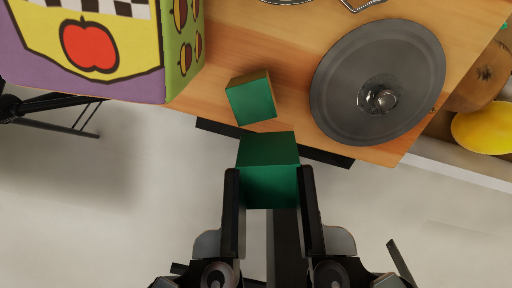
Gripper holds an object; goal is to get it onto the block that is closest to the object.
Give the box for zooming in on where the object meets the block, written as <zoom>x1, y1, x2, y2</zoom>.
<zoom>180, 30, 360, 210</zoom>
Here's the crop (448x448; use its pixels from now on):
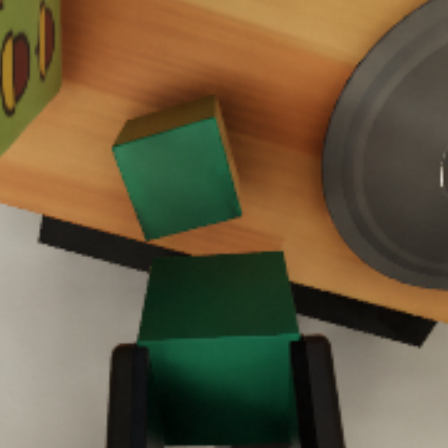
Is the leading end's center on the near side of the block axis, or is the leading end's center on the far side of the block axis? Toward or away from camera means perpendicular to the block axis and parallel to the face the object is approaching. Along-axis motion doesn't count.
far side
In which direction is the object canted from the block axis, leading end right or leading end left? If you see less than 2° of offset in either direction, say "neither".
neither
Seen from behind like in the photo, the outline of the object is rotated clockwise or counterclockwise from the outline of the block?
clockwise
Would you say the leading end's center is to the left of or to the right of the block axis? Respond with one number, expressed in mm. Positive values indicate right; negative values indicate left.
13
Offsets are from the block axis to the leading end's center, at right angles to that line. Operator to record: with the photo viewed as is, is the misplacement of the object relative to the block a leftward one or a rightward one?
Rightward
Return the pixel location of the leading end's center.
(221, 306)
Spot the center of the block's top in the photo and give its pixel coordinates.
(178, 183)
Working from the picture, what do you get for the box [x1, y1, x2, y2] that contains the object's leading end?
[151, 249, 284, 355]
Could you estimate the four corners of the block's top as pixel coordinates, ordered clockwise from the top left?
(109, 147), (215, 115), (243, 217), (145, 242)
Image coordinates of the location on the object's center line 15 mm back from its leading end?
(221, 347)
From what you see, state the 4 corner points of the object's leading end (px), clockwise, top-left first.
(151, 257), (284, 249), (283, 350), (166, 355)
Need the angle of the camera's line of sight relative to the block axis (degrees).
20°
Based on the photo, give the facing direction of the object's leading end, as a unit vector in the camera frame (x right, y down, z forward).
[0.04, -0.55, 0.83]
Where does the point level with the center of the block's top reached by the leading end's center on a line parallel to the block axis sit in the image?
(220, 241)
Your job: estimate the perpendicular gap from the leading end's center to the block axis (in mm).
21 mm
